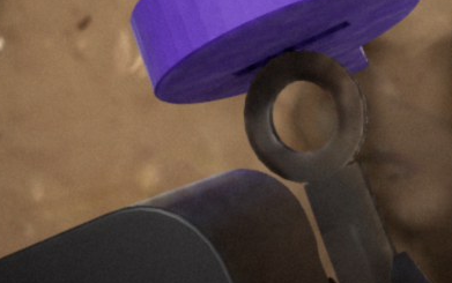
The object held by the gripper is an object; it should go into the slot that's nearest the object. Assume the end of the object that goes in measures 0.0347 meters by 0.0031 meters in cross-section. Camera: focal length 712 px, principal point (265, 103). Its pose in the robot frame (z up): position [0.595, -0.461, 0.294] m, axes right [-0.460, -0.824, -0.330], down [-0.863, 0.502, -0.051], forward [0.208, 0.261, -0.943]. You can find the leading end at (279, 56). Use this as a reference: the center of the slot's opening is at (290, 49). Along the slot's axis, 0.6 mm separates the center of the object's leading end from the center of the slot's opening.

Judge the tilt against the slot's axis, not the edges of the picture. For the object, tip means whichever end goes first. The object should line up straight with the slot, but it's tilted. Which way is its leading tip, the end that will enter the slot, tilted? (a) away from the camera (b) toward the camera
b
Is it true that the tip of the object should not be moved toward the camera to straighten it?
Yes
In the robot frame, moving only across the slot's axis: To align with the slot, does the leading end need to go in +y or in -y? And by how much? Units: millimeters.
3 mm -y
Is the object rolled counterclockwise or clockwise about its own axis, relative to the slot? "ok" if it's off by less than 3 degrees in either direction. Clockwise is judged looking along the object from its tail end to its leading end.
counterclockwise
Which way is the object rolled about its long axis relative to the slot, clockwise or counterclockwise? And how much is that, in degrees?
11 degrees counterclockwise
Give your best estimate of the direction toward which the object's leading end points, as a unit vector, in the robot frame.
[0.99, -0.14, 0.03]
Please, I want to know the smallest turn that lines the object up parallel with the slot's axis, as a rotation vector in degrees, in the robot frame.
[0, 2, 1]
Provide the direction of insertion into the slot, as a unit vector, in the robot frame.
[0.99, -0.13, 0.00]
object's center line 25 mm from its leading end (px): (309, 133)
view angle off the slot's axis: 77 degrees
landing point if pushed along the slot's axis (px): (278, 54)
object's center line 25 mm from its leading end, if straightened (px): (309, 133)
